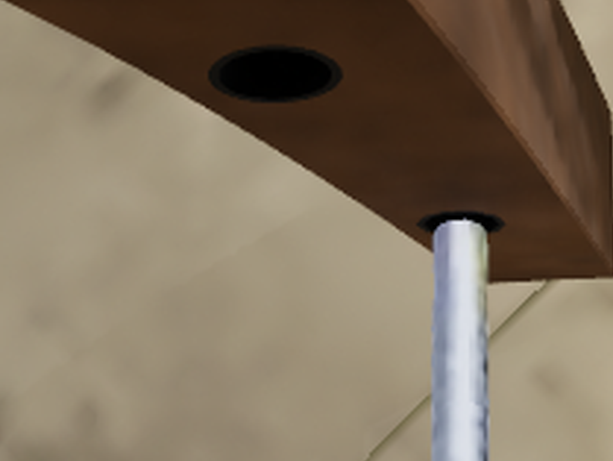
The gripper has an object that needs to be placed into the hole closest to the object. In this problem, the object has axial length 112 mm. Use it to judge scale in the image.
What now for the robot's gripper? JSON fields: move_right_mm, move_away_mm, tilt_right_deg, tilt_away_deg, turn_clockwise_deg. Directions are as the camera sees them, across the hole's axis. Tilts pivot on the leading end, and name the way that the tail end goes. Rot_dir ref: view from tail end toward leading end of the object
{"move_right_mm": 0.2, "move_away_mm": 7.6, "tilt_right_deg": 0, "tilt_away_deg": 11, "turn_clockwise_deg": 0}
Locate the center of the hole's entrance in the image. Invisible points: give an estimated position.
(461, 224)
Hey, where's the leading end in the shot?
(460, 229)
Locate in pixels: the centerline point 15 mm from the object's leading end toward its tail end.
(460, 346)
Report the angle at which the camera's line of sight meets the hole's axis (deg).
72
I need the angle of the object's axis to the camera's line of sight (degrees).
62
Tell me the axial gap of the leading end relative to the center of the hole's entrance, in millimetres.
3.1
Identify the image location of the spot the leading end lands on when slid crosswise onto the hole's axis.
(461, 247)
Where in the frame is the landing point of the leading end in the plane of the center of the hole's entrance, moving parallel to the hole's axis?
(460, 205)
